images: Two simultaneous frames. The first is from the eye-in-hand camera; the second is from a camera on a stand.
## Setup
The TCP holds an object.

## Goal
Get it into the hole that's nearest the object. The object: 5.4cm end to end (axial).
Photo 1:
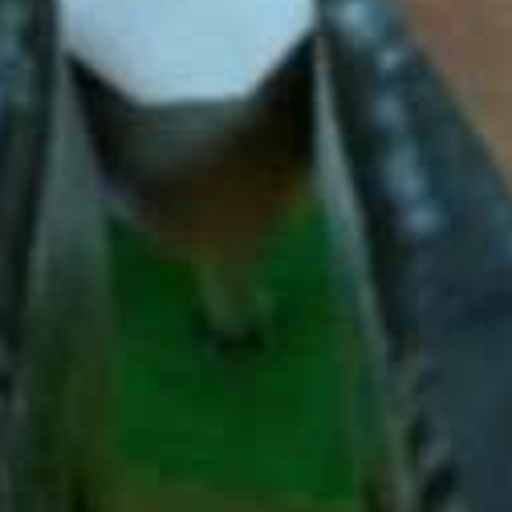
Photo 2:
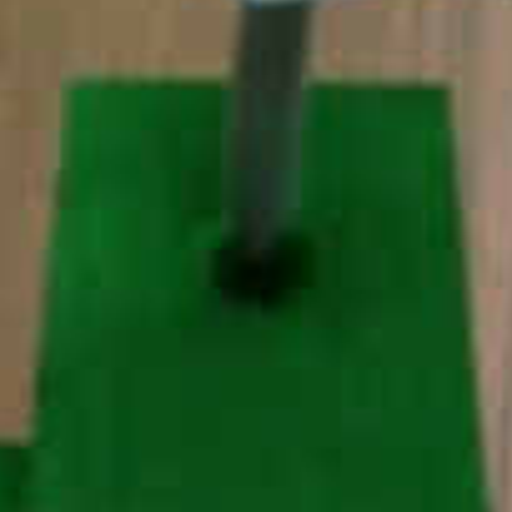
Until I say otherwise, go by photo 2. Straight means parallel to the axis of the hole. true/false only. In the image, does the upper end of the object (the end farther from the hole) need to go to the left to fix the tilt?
true
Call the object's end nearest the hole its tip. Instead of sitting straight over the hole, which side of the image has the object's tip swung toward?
Left
